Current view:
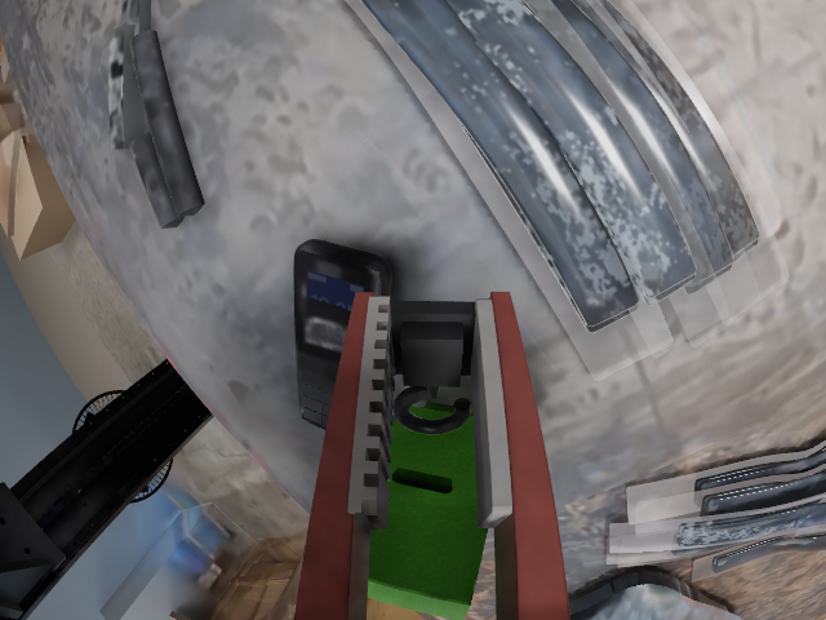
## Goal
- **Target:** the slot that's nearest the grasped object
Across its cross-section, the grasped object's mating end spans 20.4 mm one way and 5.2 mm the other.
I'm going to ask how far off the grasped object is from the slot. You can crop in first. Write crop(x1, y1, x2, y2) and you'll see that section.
crop(290, 230, 620, 560)
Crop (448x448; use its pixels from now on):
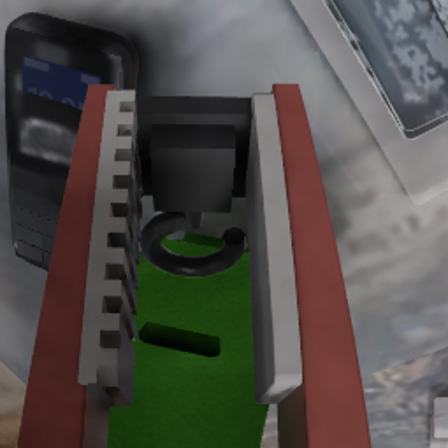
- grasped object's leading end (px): (192, 273)
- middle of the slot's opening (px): (180, 339)
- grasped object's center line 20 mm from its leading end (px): (192, 211)
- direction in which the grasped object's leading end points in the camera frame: [0.03, 0.77, 0.64]
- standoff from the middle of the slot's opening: 29.1 mm
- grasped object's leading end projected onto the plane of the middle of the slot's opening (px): (193, 339)
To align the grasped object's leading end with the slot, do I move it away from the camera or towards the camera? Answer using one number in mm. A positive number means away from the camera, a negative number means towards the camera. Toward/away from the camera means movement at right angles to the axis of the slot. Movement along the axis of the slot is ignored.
+0.1
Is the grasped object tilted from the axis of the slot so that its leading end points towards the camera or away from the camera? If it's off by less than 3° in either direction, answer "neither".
neither
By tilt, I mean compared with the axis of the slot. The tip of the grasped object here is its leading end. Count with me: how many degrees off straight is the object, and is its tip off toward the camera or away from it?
2 degrees, away from the camera.
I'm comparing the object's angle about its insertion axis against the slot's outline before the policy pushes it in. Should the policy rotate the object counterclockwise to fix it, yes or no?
No.
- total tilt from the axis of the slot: 2°
